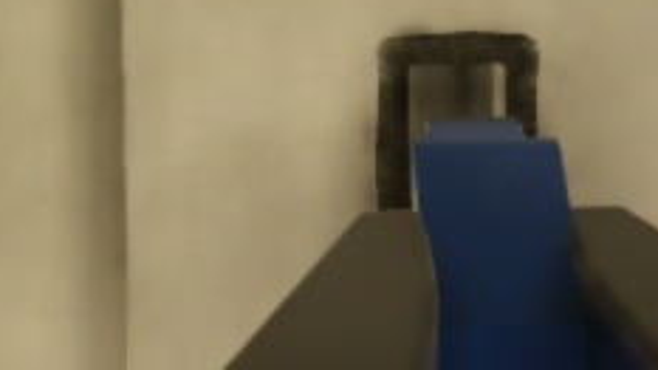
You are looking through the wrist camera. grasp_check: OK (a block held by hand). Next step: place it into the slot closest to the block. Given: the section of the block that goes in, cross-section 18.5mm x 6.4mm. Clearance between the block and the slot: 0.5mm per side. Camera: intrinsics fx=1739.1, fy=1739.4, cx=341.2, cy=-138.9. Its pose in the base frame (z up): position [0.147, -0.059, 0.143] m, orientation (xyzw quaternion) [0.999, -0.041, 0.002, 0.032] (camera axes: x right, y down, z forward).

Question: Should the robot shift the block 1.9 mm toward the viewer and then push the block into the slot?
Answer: No. Tilt the block's tail end 3 degrees toward the viewer, pivoting on its leading end. Then make that move, and guide it straight in.

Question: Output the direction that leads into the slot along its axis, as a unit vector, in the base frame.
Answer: [0.00, 0.00, -1.00]

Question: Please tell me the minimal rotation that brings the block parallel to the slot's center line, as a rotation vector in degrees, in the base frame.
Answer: [-4, 0, 0]

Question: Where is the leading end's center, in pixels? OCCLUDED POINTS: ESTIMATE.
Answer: [472, 244]

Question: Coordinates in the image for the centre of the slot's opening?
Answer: [458, 191]

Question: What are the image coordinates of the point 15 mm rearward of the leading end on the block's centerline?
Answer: [491, 327]

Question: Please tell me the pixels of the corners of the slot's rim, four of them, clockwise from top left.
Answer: [407, 63], [507, 62], [508, 318], [408, 319]

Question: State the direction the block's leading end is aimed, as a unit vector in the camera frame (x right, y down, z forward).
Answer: [-0.01, -0.13, 0.99]

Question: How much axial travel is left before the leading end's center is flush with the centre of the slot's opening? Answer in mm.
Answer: Unclear from nearly end-on: roughly 0 to 14 mm. A look from the side would help.

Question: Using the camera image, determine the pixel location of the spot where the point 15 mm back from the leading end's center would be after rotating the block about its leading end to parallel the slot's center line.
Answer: [492, 312]

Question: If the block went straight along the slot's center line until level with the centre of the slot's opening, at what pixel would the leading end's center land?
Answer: [464, 215]
